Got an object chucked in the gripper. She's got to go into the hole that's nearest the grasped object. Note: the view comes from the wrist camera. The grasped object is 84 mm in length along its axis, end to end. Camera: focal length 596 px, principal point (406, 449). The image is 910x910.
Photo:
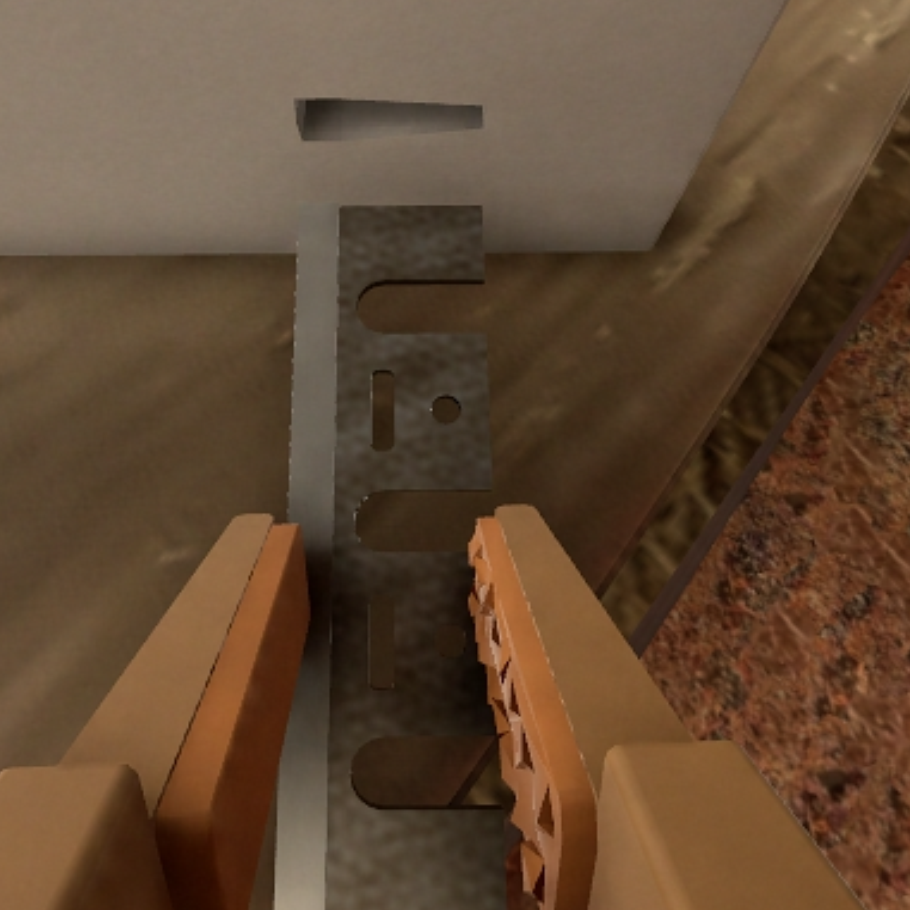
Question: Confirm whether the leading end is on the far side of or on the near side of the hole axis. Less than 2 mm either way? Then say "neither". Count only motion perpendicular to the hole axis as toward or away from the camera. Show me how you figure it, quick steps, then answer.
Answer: Leading end at (389, 208), hole at (390, 120)
Gap along the axis ≈ 22.0 mm
Pushed straight in, it lands at (390, 93)
Its miss has a component of 26.5 px to the near side
Scale that way ≈ 5.93 px/mm
Offset = 26.5 / 5.93 = 4.5 mm
Final answer: Near side

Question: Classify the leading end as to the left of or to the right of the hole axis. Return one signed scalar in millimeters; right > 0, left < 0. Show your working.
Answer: Leading end at (389, 208), hole at (390, 120)
Gap along the axis ≈ 22.0 mm
Pushed straight in, it lands at (390, 93)
Its miss has a component of 0.1 px right
Scale that way ≈ 6.57 px/mm
Offset = 0.1 / 6.57 = 0.0 mm
Final answer: 0.0

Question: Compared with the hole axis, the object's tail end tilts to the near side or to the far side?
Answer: Far side
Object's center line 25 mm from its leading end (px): (389, 385)
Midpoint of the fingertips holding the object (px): (387, 566)
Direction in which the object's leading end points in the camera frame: [-0.01, -0.98, 0.21]
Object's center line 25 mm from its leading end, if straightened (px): (388, 371)
